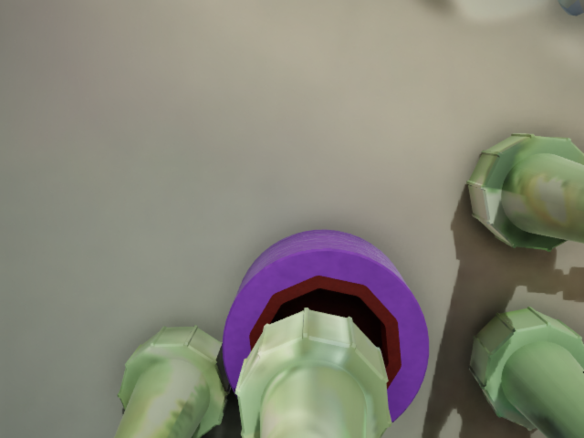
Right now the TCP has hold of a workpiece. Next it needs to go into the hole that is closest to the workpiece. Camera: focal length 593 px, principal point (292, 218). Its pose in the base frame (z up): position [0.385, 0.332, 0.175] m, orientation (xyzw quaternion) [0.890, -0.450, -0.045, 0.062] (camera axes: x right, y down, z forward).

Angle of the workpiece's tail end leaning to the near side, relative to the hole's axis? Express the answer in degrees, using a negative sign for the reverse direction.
-3

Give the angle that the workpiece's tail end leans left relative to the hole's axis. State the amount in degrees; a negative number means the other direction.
1

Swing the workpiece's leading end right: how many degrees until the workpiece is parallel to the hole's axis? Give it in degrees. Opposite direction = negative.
-1

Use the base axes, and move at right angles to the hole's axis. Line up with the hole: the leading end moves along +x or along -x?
+x

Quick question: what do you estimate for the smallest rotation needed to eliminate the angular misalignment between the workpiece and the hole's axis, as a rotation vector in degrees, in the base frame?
[-1, 3, 0]

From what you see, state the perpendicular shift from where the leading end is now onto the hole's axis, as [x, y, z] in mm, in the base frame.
[0.7, -3.5, 0.0]

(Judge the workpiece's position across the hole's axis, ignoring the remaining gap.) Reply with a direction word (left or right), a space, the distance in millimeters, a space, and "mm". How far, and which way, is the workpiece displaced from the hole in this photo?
left 3.1 mm

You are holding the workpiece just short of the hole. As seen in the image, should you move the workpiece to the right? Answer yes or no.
Yes

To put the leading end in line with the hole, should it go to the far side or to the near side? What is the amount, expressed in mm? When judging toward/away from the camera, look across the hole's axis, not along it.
Far side, 1.7 mm

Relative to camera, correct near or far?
Far

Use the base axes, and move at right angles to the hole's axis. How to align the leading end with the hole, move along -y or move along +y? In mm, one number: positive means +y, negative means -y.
-3.5
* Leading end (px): (313, 374)
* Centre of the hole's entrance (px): (325, 350)
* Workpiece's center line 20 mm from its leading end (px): (313, 421)
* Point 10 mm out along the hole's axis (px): (326, 366)
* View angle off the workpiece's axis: 26°

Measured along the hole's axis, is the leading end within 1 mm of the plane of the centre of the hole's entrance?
No
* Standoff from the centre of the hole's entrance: 18.6 mm
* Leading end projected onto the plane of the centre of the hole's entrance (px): (312, 344)
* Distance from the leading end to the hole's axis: 3.6 mm
